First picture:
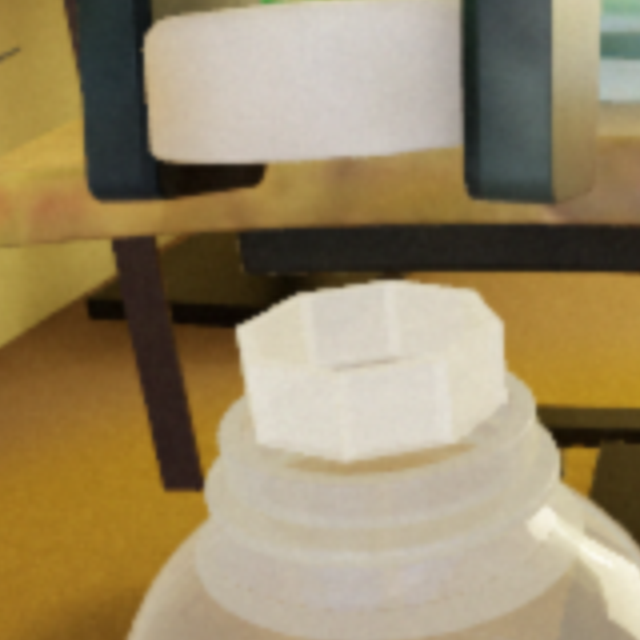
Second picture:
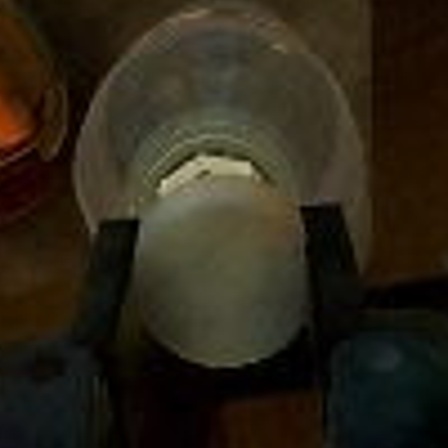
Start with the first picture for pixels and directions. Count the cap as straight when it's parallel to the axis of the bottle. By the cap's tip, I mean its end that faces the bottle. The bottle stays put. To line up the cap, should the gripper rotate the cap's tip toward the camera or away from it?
Rotate the tip 5° away from the camera.

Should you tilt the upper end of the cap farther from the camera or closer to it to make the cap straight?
closer

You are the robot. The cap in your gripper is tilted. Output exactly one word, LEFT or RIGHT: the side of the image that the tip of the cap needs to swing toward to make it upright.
RIGHT

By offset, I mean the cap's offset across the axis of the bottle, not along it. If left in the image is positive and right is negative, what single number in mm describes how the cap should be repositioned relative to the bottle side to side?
-1 mm
